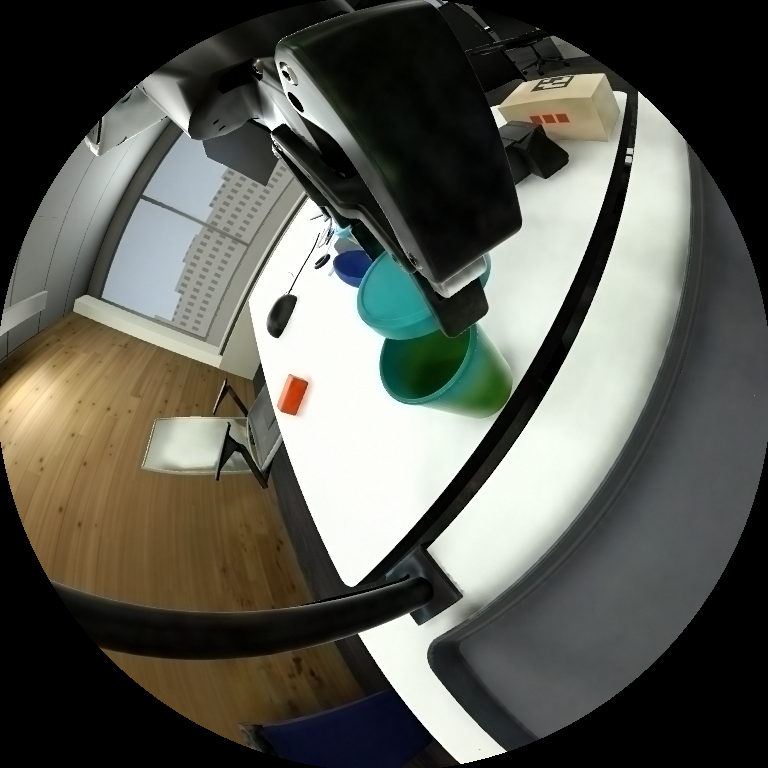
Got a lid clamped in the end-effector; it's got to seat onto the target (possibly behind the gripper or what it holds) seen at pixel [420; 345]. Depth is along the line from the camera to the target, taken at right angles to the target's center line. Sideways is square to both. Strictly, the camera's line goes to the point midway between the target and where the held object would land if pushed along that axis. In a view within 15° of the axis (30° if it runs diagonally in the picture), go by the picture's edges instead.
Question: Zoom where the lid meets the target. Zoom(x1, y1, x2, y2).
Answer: zoom(320, 180, 670, 530)
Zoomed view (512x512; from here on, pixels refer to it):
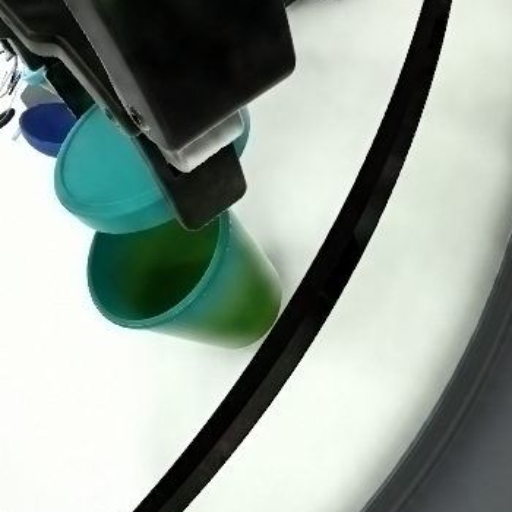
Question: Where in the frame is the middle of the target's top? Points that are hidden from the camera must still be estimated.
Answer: (147, 241)
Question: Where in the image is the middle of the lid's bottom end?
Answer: (151, 146)
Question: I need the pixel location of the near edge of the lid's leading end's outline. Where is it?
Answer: (219, 187)
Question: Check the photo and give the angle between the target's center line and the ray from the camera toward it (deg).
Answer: 47
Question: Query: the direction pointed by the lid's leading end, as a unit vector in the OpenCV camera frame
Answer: [0.58, 0.40, 0.71]
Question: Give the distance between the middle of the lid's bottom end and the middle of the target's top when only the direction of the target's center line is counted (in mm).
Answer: 20.5
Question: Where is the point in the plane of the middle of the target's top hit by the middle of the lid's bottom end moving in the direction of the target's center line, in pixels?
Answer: (184, 175)
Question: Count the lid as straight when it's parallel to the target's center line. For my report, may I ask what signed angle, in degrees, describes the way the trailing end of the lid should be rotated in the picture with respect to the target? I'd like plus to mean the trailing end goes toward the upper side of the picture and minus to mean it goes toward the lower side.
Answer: -10°
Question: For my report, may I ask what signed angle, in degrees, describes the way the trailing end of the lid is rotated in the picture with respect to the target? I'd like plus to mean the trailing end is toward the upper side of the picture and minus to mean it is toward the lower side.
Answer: +10°
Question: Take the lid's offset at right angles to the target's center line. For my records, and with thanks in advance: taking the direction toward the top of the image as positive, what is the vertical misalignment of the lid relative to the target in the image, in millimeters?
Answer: +28.5 mm
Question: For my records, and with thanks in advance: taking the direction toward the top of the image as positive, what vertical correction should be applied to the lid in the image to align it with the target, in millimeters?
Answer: -28.5 mm
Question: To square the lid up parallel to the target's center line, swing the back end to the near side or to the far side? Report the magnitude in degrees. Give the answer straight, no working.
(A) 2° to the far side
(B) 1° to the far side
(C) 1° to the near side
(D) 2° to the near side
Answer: A
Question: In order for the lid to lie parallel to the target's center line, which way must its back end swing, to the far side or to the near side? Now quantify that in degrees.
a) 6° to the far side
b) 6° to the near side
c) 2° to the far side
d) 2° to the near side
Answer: c
